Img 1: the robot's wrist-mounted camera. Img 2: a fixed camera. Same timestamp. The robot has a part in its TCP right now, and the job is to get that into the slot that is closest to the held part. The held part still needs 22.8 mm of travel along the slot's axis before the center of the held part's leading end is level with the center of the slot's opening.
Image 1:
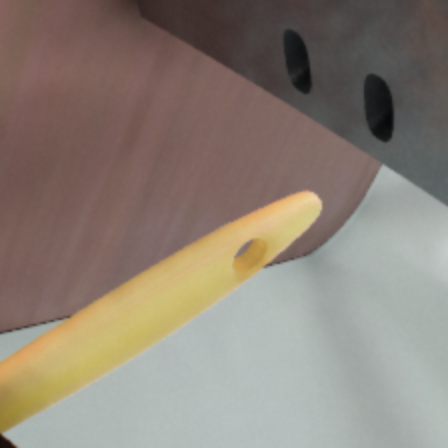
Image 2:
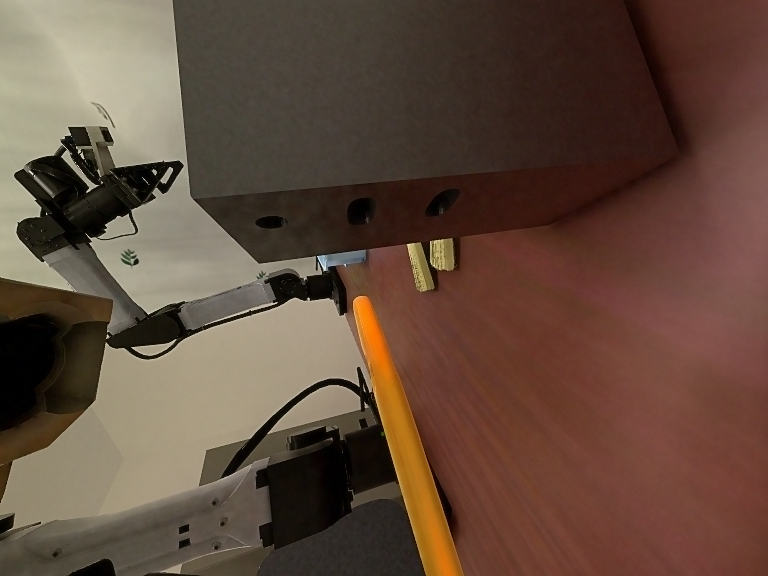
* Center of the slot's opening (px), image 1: x=378, y=108
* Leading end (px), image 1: x=318, y=199
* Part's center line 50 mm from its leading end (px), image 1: x=88, y=347
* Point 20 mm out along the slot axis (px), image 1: x=309, y=164
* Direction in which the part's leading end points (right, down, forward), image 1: [0.85, -0.51, 0.14]
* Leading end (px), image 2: x=359, y=296
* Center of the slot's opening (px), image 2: x=361, y=212
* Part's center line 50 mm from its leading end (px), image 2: x=426, y=516
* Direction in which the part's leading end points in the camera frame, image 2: [-0.30, -0.94, 0.15]
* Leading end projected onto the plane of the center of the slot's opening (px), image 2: x=343, y=208
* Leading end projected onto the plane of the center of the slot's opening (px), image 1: x=396, y=134

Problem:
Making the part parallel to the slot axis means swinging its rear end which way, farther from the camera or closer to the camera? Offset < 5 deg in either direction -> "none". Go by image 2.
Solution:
none

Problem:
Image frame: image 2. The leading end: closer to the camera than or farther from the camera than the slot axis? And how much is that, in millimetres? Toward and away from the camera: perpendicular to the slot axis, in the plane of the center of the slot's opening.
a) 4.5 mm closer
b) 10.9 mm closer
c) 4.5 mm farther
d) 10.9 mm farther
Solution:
a

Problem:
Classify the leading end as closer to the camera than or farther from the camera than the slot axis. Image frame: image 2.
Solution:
Closer

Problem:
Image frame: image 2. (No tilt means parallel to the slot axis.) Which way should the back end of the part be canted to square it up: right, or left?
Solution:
It should be canted left.

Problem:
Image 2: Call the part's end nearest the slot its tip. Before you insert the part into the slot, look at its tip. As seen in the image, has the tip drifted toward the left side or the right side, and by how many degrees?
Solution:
The left side, 7 degrees

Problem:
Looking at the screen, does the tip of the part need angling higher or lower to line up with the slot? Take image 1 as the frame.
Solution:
Higher
